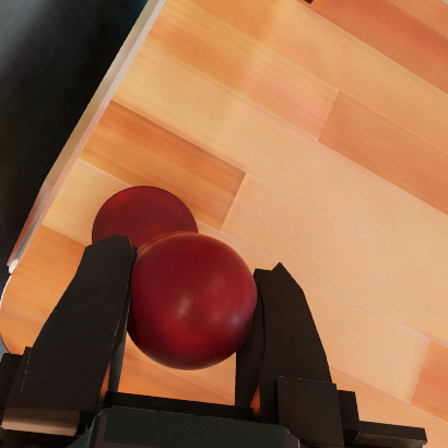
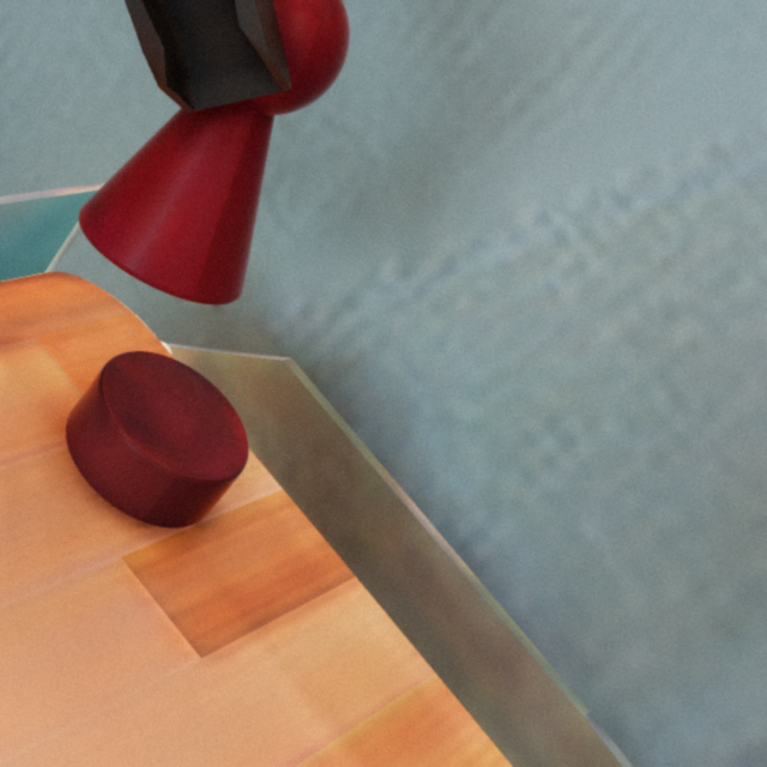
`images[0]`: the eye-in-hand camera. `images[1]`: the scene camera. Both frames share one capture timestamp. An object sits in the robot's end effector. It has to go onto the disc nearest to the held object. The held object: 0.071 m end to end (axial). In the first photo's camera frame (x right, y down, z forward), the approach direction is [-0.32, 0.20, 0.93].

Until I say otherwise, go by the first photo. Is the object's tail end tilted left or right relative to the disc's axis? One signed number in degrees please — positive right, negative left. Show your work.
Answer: Lower end at [182, 293]
50 mm back along its center line: [189, 300]
If it were straight, that would be at [227, 269]
The difference has a component of 35.4 px left
At about 4.07 px/mm, that's 35.4 / 4.07 = 8.7 mm
Its tail end leans asin(8.7 / 50) = 10° that way, so its lower end points right
Answer: -10
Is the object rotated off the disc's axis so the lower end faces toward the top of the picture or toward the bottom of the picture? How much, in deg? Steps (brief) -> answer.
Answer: Lower end at [182, 293]
50 mm back along its center line: [189, 300]
If it were straight, that would be at [227, 269]
The difference has a component of 31.8 px toward the bottom of the picture
At about 4.17 px/mm, that's 31.8 / 4.17 = 7.6 mm
Its tail end leans asin(7.6 / 50) = 9° that way, so its lower end points toward the top of the picture
Answer: 9 degrees up
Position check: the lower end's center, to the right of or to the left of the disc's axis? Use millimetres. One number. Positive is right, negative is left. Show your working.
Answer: Lower end at [182, 293], disc at [147, 236]
Gap along the axis ≈ 34.6 mm
Pushed straight on, it lands at [161, 304]
Its miss has a component of 16.3 px right
Scale that way ≈ 2.7 px/mm
Offset = 16.3 / 2.7 = 6.0 mm
Answer: +6.0
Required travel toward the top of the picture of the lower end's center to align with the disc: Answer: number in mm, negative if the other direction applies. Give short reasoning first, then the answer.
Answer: Lower end at [182, 293], disc at [147, 236]
Gap along the axis ≈ 34.6 mm
Pushed straight on, it lands at [161, 304]
Its miss has a component of 66.3 px toward the bottom of the picture
Scale that way ≈ 2.68 px/mm
Offset = 66.3 / 2.68 = 24.7 mm
Answer: +24.7
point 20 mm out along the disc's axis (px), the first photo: [157, 225]
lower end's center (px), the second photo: [159, 256]
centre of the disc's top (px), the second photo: [177, 414]
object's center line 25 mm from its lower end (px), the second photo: [210, 158]
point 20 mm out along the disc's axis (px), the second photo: [223, 357]
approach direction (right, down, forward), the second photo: [-0.58, 0.65, 0.50]
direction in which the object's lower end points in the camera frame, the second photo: [-0.48, 0.81, 0.35]
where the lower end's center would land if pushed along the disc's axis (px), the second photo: [81, 361]
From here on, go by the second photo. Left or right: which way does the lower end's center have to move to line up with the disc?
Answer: right
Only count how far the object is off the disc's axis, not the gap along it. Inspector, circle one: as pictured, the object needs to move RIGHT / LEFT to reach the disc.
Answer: Right
